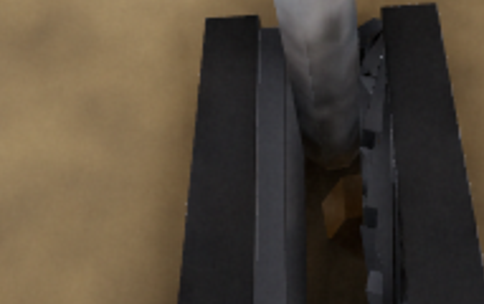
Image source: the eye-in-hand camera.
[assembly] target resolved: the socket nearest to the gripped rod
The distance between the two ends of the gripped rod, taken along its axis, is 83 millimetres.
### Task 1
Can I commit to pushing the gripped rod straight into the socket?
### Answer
No. Move the gripped rod 4.1 mm to the right and 8.7 mm nearer to the camera. Then slide it straight in.

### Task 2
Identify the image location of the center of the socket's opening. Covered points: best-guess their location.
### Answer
[367, 213]

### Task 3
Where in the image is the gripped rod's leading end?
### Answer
[333, 144]

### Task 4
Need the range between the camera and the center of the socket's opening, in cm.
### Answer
12.2 cm

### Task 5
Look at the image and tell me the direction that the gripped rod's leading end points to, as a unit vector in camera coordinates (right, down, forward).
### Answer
[0.12, 0.56, 0.82]

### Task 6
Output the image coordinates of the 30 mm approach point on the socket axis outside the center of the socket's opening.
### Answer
[364, 112]

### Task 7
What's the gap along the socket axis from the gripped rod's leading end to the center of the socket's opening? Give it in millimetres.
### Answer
4.5 mm

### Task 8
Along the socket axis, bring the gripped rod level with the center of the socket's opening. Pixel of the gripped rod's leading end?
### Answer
[334, 158]

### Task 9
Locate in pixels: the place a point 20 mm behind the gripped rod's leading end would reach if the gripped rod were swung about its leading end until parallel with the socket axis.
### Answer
[326, 72]
